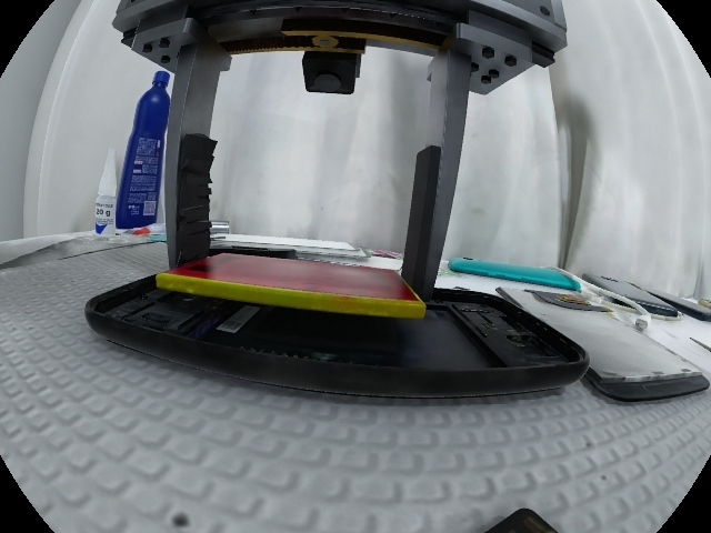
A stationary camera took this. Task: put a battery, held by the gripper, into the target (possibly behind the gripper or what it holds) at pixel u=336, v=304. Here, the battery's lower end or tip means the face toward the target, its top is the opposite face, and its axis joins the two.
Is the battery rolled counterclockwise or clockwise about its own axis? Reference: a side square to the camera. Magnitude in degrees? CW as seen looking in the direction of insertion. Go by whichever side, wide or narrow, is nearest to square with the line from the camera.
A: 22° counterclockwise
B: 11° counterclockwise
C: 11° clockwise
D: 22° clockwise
C
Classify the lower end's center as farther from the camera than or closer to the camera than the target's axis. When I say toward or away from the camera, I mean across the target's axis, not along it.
Farther
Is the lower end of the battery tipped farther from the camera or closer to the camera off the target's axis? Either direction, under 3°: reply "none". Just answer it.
none
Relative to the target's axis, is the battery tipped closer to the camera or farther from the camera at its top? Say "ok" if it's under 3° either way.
ok
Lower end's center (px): [293, 284]
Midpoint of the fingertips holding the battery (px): [295, 276]
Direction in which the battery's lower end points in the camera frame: [-0.10, 0.98, 0.17]
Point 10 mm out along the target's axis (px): [339, 270]
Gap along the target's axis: 0.15 cm
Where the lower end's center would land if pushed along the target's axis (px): [293, 288]
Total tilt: 0°
